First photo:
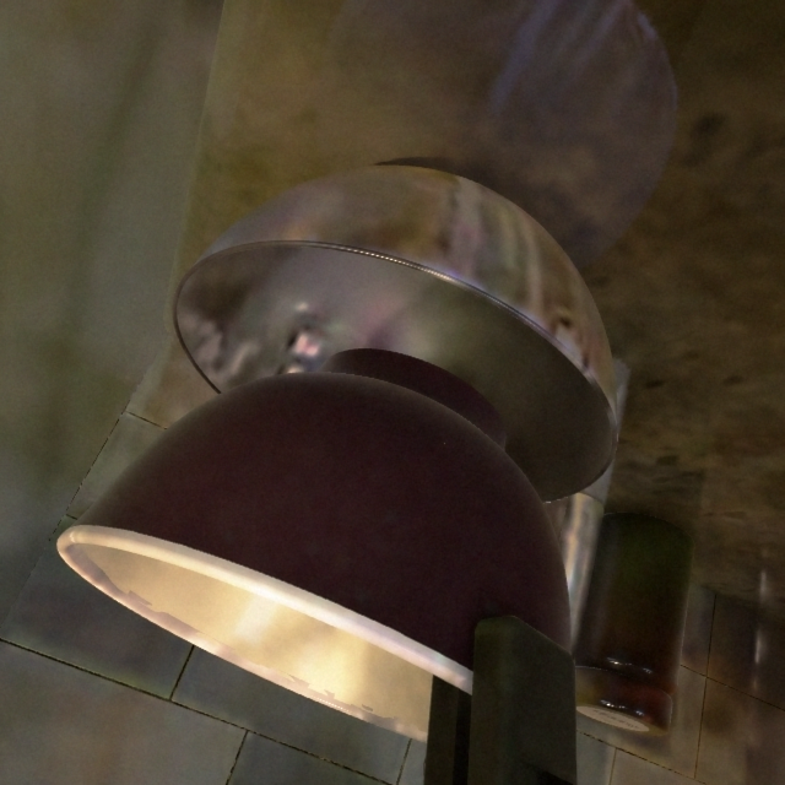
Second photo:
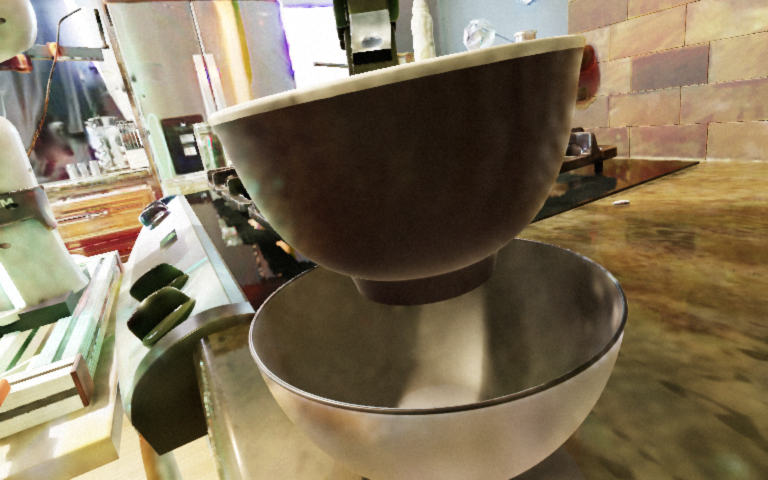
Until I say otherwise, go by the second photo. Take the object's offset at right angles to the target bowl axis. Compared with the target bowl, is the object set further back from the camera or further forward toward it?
Further back
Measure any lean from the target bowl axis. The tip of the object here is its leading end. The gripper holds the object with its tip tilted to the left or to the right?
The tip is tilted to the right.
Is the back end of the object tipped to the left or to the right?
left
